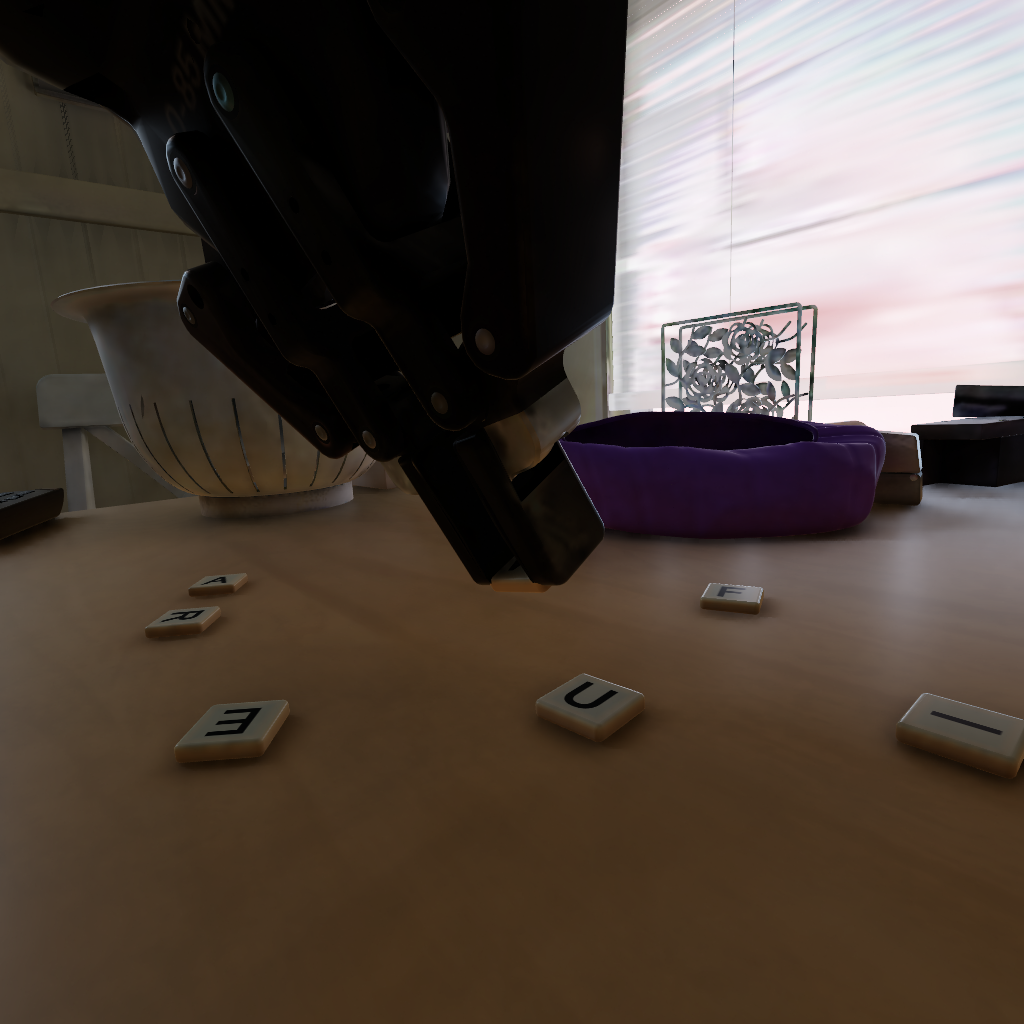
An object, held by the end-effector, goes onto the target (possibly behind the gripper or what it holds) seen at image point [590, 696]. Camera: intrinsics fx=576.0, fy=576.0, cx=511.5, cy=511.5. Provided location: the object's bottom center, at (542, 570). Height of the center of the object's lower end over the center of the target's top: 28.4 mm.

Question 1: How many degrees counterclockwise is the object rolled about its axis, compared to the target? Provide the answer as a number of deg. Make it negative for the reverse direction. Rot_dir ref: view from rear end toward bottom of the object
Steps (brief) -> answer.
Across its bottom, its midline runs from (517, 594) to (564, 548)
Matched to the target, that would run from (518, 594) to (563, 548)
So it's rolled about 2° clockwise
Answer: -2
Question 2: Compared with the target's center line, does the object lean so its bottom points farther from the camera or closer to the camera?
farther
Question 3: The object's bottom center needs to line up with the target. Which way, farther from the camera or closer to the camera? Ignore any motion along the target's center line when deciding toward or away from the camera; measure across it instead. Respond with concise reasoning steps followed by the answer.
Bottom at (542, 570), target at (590, 696)
Gap along the axis ≈ 28.4 mm
Pushed straight on, it lands at (547, 681)
Its miss has a component of 15.5 px farther from the camera
Scale that way ≈ 2.02 px/mm
Offset = 15.5 / 2.02 = 7.7 mm
Answer: closer
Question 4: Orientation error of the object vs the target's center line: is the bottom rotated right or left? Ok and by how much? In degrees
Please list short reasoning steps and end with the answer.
Bottom at (542, 570)
10 mm back along its center line: (523, 535)
If it were straight, that would be at (540, 529)
The difference has a component of 17.0 px left
At about 4.28 px/mm, that's 17.0 / 4.28 = 4.0 mm
Its rear end leans asin(4.0 / 10) = 24° that way, so its bottom points right
Answer: right, 24 degrees
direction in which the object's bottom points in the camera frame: [0.46, 0.85, 0.27]
